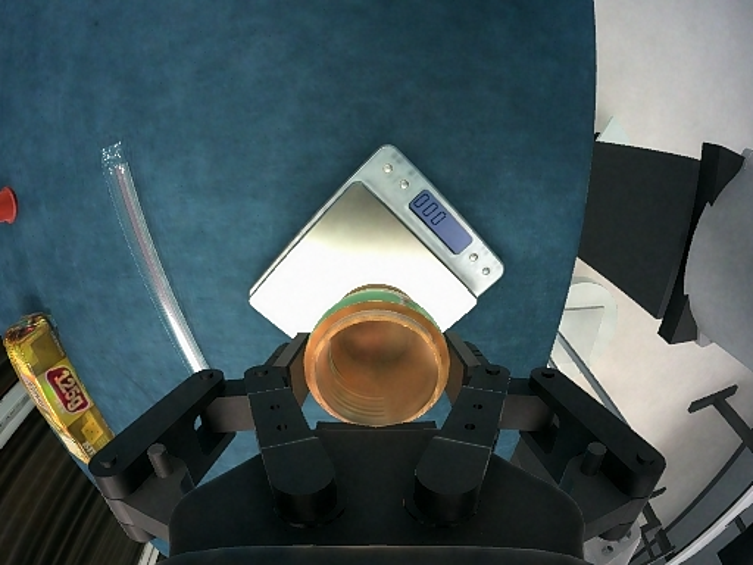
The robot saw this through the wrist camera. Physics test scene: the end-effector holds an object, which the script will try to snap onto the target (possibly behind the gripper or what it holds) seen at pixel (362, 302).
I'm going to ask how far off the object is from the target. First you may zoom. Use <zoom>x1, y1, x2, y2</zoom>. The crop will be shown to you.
<zoom>230, 50, 640, 460</zoom>
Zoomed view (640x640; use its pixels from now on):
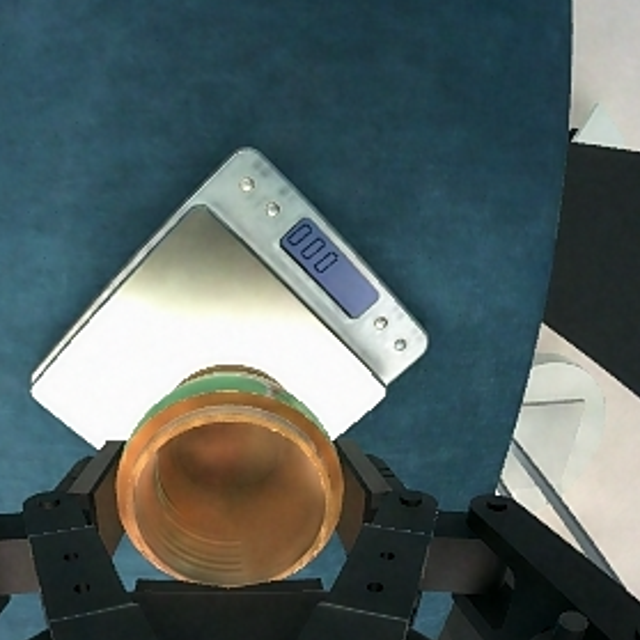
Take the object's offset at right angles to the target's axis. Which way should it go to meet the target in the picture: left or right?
Left
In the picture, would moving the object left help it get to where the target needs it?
Yes
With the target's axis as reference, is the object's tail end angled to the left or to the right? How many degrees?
Left, 1 degree
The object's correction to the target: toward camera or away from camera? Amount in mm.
Toward camera, 3.8 mm.
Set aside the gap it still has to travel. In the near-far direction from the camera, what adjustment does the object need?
Move it nearer the camera.
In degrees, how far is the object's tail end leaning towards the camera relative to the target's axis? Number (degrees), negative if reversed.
10
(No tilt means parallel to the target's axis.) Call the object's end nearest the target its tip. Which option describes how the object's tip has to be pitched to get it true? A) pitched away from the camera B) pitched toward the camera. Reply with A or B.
B
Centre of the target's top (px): (206, 394)
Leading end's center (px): (229, 433)
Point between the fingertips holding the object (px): (229, 474)
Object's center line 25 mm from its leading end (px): (229, 465)
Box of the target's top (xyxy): [23, 198, 393, 535]
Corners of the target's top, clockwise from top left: (199, 198), (393, 393), (213, 535), (23, 392)
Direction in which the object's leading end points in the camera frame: [0.00, -0.25, 0.97]
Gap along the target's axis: 19.9 mm
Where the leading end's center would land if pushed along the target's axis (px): (228, 403)
